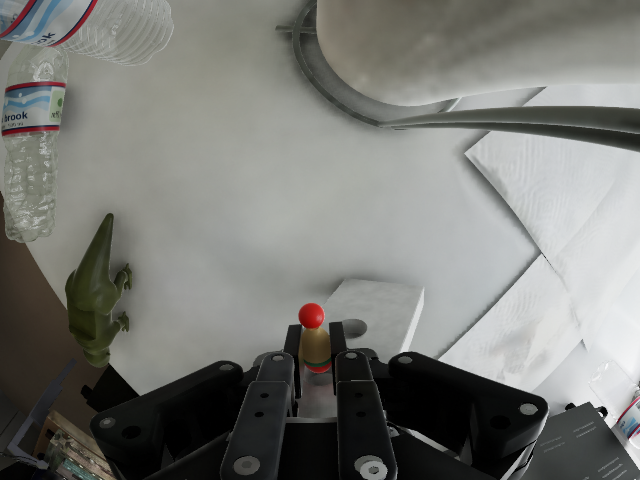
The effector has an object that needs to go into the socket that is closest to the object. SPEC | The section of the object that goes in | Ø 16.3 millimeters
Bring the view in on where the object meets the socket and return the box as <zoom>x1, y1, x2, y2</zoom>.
<zoom>250, 290, 400, 440</zoom>
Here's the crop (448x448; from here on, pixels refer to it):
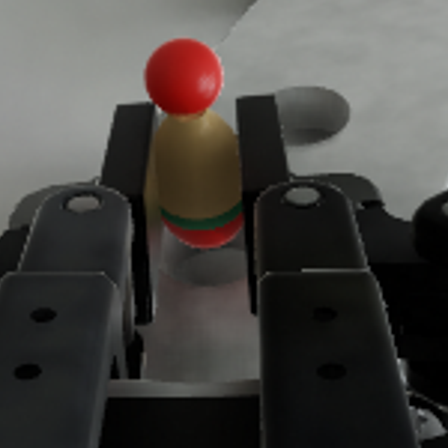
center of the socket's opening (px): (213, 243)
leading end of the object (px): (207, 222)
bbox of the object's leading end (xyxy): [169, 193, 245, 252]
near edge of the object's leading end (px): (212, 251)
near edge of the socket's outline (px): (220, 285)
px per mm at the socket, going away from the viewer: 3.8
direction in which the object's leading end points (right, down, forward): [0.10, 0.87, 0.48]
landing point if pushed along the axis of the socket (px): (211, 244)
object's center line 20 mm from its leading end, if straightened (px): (192, 132)
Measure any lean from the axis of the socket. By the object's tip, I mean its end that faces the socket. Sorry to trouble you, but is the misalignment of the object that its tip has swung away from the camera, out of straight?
Yes
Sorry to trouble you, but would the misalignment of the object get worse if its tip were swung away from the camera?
Yes
